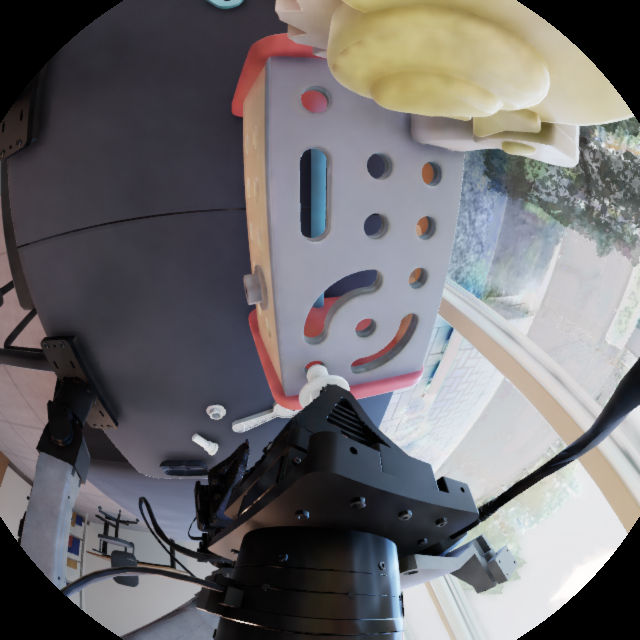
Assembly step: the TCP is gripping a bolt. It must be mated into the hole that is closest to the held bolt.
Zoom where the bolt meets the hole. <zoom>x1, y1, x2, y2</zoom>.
<zoom>250, 330, 350, 430</zoom>
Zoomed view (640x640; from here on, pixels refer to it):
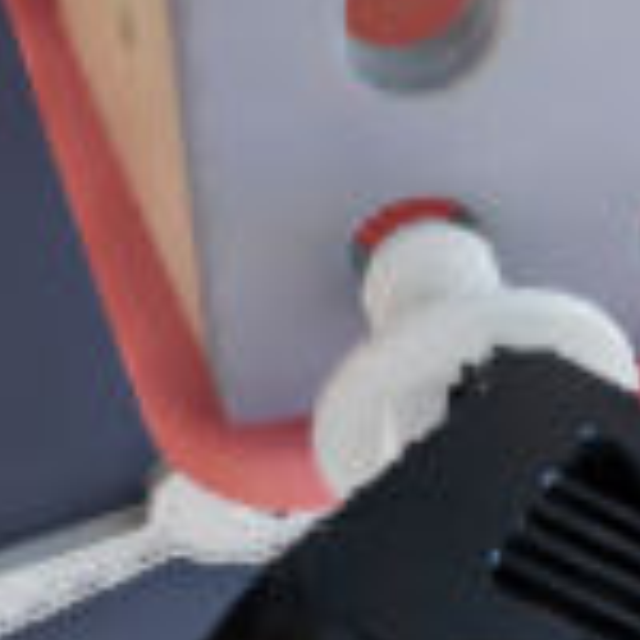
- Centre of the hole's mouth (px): [415, 250]
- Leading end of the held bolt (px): [422, 263]
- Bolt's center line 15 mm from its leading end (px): [455, 355]
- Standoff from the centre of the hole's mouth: 0.6 mm
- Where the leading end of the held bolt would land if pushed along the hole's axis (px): [421, 260]

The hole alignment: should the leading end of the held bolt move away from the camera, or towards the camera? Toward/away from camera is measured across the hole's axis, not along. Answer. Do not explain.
Towards

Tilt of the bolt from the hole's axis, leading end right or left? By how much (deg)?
0°
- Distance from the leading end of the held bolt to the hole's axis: 1.8 mm
